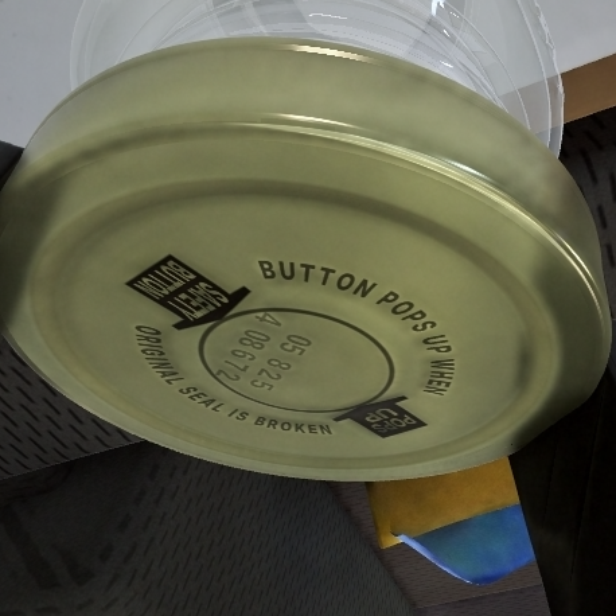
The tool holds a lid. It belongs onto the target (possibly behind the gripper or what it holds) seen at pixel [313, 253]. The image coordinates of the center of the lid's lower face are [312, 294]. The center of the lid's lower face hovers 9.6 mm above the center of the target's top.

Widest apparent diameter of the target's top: 456 px
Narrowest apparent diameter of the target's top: 387 px
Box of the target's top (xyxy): [82, 17, 533, 404]
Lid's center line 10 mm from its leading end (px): [300, 364]
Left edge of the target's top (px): [81, 228]
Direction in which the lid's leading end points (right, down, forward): [0.07, -0.81, 0.58]
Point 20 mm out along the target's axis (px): [303, 354]
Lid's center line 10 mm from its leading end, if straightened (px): [307, 349]
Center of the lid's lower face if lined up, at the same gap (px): [309, 296]
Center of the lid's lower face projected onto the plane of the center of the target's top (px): [316, 250]
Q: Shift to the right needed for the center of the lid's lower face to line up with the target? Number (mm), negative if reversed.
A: -0.3
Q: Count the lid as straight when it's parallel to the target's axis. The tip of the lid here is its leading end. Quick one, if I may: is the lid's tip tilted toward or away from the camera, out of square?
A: Toward
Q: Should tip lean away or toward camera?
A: away
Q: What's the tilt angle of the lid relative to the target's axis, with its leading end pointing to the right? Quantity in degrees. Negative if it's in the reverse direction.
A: 3
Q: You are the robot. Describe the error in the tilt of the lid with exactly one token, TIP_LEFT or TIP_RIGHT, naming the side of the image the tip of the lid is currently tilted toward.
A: TIP_RIGHT
